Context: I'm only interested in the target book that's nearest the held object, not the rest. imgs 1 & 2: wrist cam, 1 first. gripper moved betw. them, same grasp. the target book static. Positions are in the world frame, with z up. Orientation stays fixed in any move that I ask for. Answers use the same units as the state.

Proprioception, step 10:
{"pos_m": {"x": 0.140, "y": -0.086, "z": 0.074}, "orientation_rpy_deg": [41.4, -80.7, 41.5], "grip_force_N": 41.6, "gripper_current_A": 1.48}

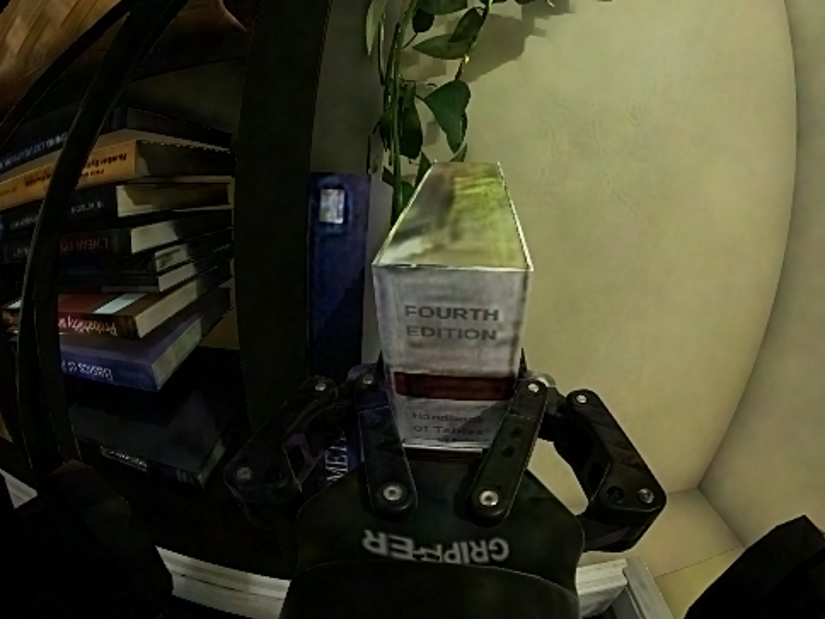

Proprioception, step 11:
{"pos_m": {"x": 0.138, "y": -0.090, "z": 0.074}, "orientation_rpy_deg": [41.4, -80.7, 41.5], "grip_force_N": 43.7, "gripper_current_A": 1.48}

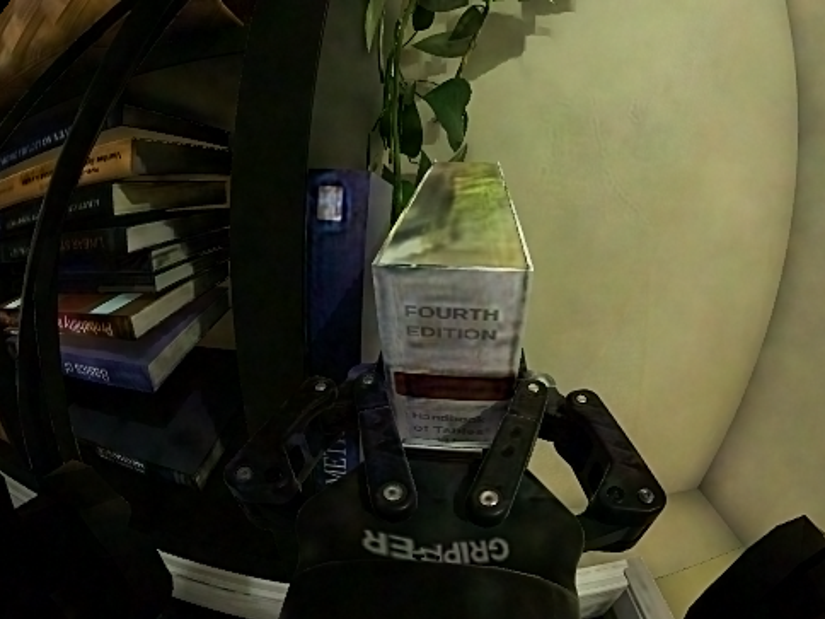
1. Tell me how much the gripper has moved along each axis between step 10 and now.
{"x": -0.002, "y": -0.004, "z": 0.000}
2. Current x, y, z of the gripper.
{"x": 0.138, "y": -0.090, "z": 0.074}
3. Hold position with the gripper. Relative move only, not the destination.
{"x": 0.000, "y": 0.000, "z": 0.000}
